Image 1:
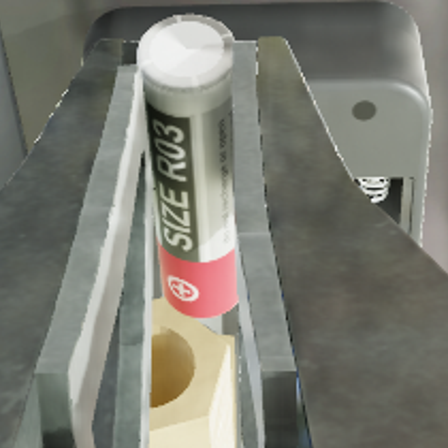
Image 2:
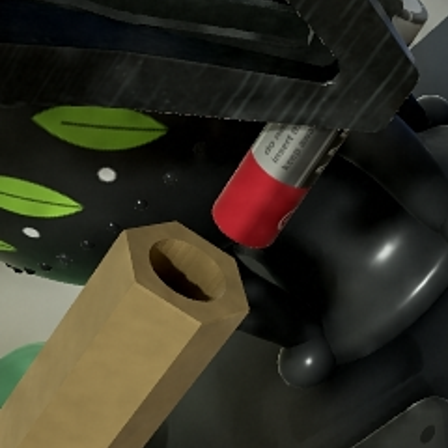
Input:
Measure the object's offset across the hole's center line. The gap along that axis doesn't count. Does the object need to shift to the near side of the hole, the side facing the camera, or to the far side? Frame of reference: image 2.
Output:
far
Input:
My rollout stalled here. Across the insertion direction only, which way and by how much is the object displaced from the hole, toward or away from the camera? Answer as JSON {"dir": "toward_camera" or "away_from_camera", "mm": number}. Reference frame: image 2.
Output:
{"dir": "toward_camera", "mm": 8.1}
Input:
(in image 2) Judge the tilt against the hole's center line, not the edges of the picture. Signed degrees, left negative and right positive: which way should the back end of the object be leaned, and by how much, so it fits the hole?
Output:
+2°
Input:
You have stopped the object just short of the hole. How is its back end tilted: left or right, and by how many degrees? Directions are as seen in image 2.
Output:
Left, 2°
